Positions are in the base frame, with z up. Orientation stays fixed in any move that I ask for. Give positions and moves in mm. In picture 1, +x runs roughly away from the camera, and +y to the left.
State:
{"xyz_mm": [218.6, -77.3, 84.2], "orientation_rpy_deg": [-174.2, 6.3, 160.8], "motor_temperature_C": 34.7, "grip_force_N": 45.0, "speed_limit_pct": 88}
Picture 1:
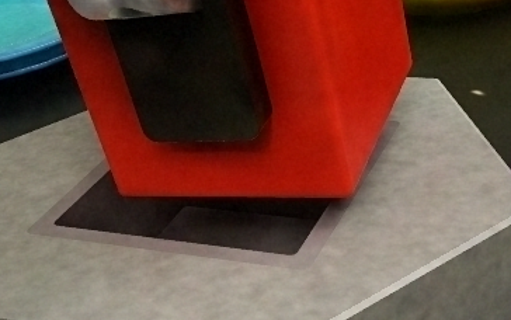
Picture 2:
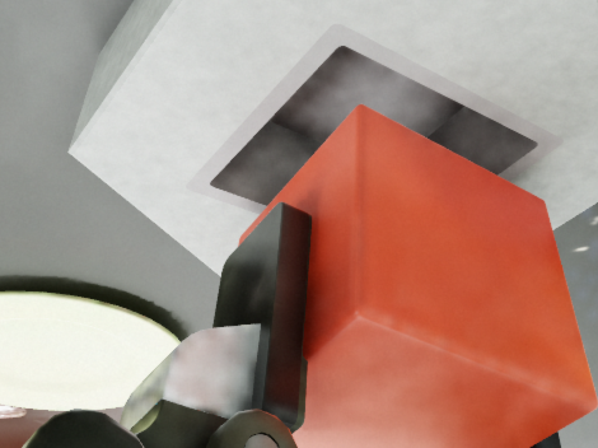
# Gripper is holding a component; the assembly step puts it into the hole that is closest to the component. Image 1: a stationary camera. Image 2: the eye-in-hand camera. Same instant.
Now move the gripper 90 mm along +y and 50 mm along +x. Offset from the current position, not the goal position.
[50.0, 90.0, 0.0]

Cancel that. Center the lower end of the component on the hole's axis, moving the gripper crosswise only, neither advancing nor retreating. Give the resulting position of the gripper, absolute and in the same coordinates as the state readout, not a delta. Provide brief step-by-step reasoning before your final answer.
Now at [218.6, -77.3, 84.2]
Move by [-6.6, 9.8, 0.0]
x: 218.6 - 6.6 = 212.0
y: -77.3 + 9.8 = -67.5
z: 84.2 + 0.0 = 84.2
So: [212.0, -67.5, 84.2]
